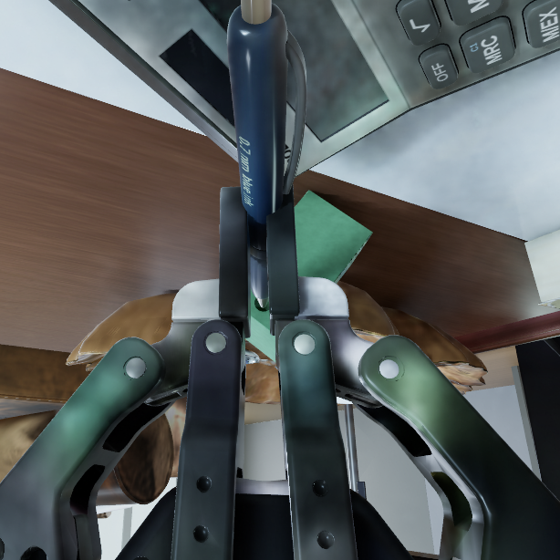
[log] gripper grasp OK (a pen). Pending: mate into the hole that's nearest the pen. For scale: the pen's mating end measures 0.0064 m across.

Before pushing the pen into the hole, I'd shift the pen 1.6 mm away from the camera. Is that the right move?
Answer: No. Swing the pen's back end 6.1 degrees right, pivoting on its leading end. Then make that move, and guide it straight in.
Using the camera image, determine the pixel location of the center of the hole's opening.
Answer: (263, 303)
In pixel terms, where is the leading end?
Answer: (263, 306)
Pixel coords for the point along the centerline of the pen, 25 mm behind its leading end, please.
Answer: (263, 281)
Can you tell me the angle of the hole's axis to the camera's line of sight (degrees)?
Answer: 19.4 degrees
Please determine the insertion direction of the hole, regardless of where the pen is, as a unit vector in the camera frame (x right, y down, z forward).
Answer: [0.00, 0.38, 0.93]
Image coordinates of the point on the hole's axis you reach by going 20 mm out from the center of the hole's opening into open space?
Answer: (268, 285)
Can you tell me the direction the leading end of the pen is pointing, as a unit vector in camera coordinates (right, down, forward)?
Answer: [0.10, 0.41, 0.90]
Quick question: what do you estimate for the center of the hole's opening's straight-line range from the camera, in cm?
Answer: 21.0 cm
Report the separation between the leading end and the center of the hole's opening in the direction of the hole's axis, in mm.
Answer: 0.9 mm
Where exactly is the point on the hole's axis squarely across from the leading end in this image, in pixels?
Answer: (263, 302)
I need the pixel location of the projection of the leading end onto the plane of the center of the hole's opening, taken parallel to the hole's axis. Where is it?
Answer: (263, 306)
